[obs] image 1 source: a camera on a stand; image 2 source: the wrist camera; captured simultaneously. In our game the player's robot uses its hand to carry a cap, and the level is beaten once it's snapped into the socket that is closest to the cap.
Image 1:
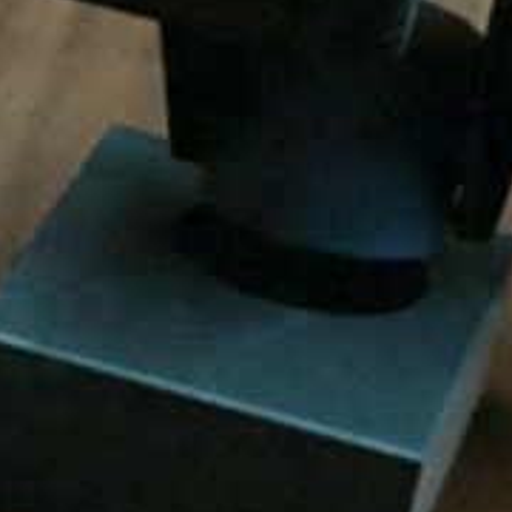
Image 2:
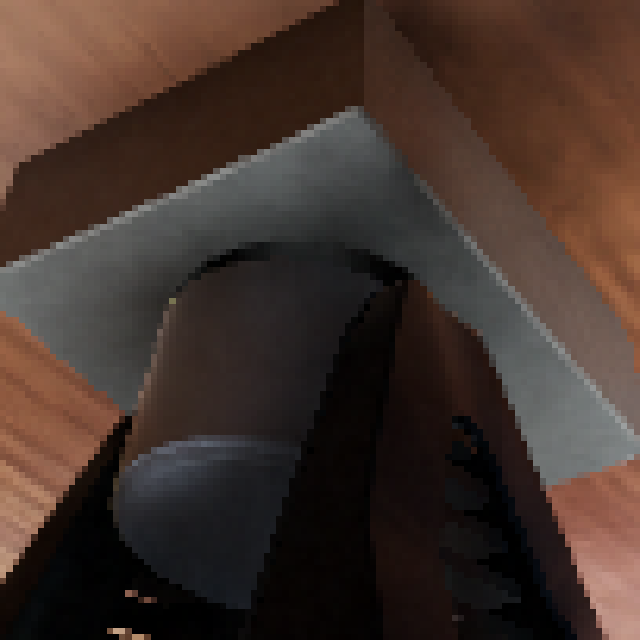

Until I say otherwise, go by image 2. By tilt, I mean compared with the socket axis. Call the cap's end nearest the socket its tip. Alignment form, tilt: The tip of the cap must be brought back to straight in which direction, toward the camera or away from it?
The tip must be brought back 4° toward the camera.

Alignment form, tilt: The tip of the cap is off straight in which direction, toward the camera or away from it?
The tip is off straight by 4° away from the camera.

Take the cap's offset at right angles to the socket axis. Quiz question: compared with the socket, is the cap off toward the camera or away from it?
Toward it

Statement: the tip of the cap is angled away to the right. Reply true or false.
true

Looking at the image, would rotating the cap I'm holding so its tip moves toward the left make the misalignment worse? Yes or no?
No

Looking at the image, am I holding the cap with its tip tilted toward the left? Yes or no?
No
